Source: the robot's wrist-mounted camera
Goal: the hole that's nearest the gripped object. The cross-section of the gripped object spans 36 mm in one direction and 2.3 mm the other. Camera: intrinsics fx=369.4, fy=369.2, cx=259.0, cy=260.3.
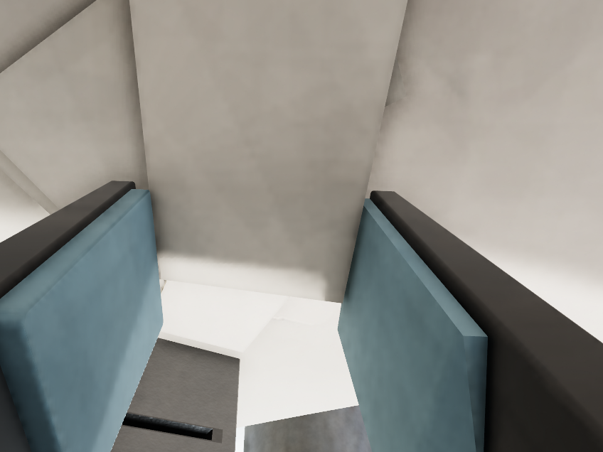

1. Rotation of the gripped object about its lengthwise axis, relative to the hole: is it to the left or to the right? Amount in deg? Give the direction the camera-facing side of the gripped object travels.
Left, 12°

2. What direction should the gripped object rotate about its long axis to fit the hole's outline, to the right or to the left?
Right

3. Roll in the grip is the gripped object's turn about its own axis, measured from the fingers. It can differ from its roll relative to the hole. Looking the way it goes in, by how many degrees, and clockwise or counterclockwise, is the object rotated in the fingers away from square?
It's rotated 7° clockwise away from square.

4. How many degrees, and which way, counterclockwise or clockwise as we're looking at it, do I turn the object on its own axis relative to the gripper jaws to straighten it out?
7 degrees counterclockwise

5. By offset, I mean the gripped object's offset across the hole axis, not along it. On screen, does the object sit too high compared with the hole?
Yes

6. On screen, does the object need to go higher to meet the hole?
No

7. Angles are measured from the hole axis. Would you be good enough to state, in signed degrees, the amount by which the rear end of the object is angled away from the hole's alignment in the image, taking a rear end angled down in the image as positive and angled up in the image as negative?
-16°

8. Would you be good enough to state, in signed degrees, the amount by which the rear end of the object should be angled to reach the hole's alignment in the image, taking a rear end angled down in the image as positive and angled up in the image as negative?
+16°

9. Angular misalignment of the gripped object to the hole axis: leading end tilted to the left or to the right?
Right

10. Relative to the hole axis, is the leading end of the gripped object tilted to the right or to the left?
Right

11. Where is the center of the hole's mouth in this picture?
[157, 424]

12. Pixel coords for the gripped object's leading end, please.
[249, 287]

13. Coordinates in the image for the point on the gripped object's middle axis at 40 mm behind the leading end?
[260, 52]

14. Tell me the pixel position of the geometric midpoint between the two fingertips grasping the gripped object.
[250, 265]

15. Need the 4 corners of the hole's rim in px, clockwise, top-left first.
[97, 407], [212, 428], [211, 440], [94, 419]

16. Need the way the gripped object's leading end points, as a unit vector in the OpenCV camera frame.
[-0.06, 0.86, 0.51]

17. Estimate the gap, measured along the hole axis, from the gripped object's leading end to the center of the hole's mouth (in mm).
71.3 mm

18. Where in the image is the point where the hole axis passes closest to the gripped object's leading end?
[258, 305]

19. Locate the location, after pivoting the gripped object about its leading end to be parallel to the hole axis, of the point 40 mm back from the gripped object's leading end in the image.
[388, 107]

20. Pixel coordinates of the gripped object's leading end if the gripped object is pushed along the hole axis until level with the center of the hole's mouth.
[152, 412]
